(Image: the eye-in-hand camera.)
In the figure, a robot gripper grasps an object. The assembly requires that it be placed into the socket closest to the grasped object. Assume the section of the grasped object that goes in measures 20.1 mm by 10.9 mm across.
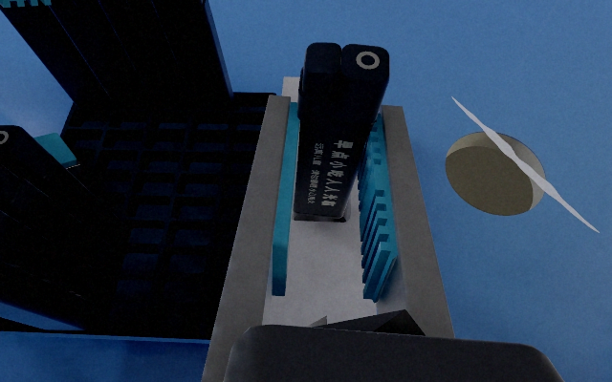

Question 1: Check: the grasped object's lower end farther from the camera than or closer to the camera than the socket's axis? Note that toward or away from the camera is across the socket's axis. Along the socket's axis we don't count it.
closer
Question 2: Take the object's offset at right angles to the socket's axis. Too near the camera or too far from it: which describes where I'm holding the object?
Too near the camera.
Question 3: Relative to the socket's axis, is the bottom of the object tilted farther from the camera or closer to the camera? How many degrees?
1.4 degrees farther
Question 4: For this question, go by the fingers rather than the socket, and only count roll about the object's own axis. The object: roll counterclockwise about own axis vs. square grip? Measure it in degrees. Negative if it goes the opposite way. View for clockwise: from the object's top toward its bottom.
-1.4
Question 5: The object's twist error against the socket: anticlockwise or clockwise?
The twist error is clockwise.
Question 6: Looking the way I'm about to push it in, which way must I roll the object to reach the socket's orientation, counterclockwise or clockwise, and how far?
Counterclockwise, 2.4°.
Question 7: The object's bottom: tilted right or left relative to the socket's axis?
left
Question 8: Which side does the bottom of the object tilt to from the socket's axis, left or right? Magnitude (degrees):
4.3 degrees left
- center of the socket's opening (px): (320, 204)
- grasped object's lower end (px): (318, 204)
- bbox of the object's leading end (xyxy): [291, 189, 344, 220]
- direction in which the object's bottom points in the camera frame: [-0.05, 0.44, 0.89]
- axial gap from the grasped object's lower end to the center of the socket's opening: 3 mm
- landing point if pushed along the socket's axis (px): (318, 208)
